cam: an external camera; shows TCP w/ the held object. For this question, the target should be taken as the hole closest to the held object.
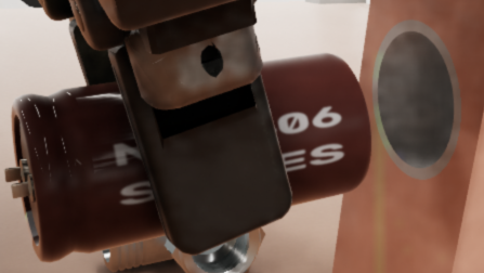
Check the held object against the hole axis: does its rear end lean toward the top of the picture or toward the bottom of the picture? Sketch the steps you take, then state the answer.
Leading end at (340, 121)
50 mm back along its center line: (86, 168)
If it were straight, that would be at (87, 150)
The difference has a component of 18.4 px toward the bottom of the picture
At about 5.73 px/mm, that's 18.4 / 5.73 = 3.2 mm
Its rear end leans asin(3.2 / 50) = 4° that way, so its leading end points toward the top of the picture
Final answer: Down
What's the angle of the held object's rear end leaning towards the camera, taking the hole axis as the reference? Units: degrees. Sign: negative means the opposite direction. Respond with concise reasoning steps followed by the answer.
If it were straight, the held object would be seen about 62° from end-on
It's seen about 65° from end-on
Its rear end leans 65 - 62 = 3° further from the camera, so its leading end points nearer to the camera
Final answer: -3
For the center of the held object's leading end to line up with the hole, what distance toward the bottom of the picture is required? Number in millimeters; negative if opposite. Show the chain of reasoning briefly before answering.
Leading end at (340, 121), hole at (413, 99)
Gap along the axis ≈ 18.9 mm
Pushed straight in, it lands at (416, 112)
Its miss has a component of 13.3 px toward the bottom of the picture
Scale that way ≈ 4.57 px/mm
Offset = 13.3 / 4.57 = 2.9 mm
Final answer: -2.9
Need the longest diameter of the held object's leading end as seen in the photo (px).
140
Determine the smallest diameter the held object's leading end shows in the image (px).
59
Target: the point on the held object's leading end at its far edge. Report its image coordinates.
(313, 123)
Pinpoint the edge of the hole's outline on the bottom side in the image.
(420, 168)
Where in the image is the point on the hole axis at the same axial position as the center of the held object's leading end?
(337, 107)
